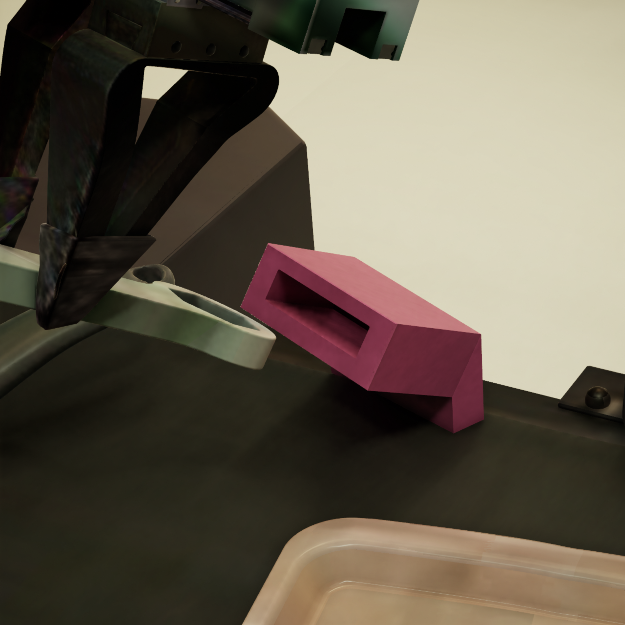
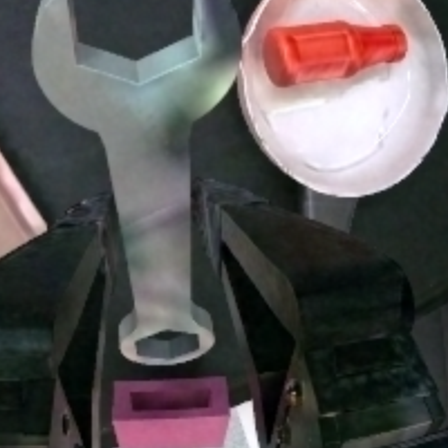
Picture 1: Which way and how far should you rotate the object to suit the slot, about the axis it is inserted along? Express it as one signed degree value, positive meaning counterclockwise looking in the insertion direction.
-3°
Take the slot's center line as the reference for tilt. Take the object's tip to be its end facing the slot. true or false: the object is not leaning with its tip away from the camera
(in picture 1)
false
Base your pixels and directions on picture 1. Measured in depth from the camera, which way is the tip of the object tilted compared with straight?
Away from the camera
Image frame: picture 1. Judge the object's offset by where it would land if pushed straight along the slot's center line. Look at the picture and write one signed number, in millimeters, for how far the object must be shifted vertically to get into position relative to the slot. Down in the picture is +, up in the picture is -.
-8 mm
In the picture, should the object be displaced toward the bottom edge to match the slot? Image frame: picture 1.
No
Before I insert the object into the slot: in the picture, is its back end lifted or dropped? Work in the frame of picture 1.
Lifted
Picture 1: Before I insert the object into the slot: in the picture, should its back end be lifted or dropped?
Dropped
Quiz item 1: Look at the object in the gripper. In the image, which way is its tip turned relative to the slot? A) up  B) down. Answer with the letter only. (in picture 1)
B
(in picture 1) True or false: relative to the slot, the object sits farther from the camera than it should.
True
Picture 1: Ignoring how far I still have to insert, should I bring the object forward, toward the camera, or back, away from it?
I should bring it forward.
